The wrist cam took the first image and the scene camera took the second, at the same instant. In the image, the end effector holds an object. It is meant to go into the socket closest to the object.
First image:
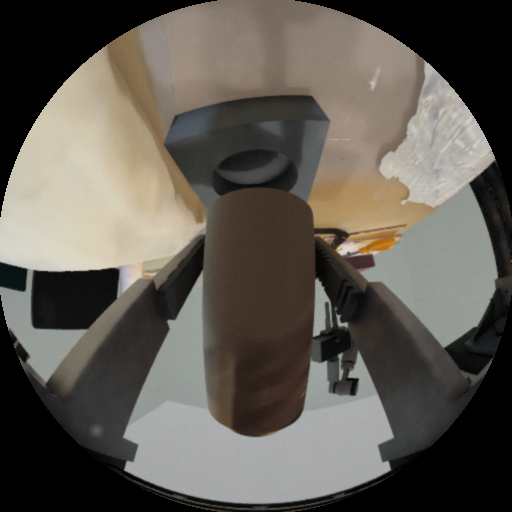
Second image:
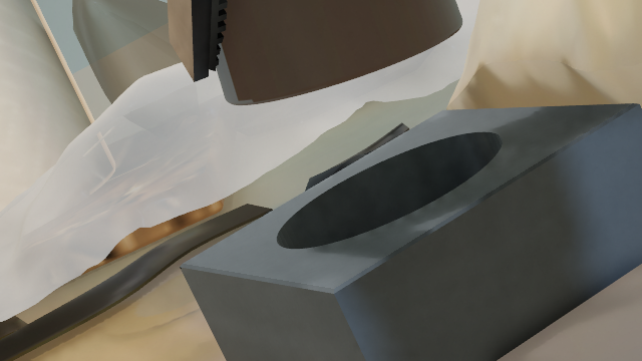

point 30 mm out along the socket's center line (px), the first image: (259, 221)
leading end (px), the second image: (345, 65)
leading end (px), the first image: (260, 217)
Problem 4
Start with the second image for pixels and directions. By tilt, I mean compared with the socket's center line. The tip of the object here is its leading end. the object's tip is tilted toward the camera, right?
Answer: yes
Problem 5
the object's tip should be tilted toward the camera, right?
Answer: no
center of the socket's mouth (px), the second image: (388, 188)
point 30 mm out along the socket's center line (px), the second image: (335, 74)
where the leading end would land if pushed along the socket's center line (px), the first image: (254, 173)
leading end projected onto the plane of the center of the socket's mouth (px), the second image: (403, 190)
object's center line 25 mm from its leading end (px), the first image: (259, 262)
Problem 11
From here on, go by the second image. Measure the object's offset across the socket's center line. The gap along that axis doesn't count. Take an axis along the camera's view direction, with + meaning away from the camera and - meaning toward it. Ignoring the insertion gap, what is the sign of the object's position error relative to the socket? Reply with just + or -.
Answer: -
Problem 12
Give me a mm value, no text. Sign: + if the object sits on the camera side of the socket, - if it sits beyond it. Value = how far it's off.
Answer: 8
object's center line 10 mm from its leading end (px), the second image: (331, 23)
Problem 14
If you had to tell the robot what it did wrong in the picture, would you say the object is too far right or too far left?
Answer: I'd say it's too far right.
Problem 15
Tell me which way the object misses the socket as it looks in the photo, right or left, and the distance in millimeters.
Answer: Right, 3 millimeters
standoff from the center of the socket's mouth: 32 mm
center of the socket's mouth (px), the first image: (255, 181)
